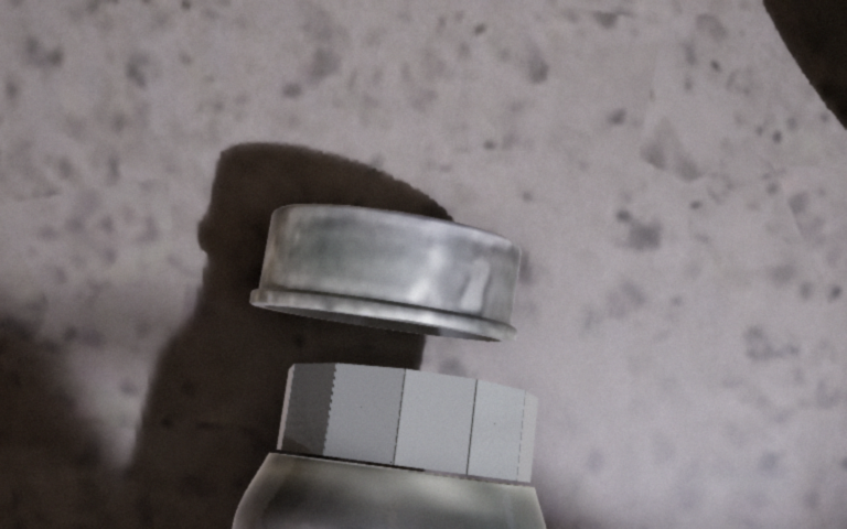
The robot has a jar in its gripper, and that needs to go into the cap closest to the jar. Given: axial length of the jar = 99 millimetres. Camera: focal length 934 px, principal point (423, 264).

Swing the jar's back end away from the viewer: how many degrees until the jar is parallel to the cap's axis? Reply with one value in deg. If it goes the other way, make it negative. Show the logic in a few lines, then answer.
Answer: Leading end at (412, 384)
20 mm back along its center line: (395, 523)
If it were straight, that would be at (393, 522)
The difference has a component of 2.2 px toward the viewer
At about 1.07 px/mm, that's 2.2 / 1.07 = 2.1 mm
Its back end leans asin(2.1 / 20) = 6° that way, so its leading end points away from the viewer
Answer: +6
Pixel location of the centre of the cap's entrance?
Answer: (383, 322)
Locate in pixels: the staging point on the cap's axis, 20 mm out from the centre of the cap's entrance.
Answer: (365, 448)
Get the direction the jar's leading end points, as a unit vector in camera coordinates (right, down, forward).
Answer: [0.12, -0.97, 0.22]
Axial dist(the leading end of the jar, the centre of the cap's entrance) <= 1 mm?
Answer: No
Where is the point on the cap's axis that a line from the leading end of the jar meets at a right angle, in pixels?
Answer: (375, 378)
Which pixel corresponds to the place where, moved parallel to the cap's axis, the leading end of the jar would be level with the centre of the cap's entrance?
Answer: (420, 323)
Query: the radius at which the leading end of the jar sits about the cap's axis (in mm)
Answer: 12.4
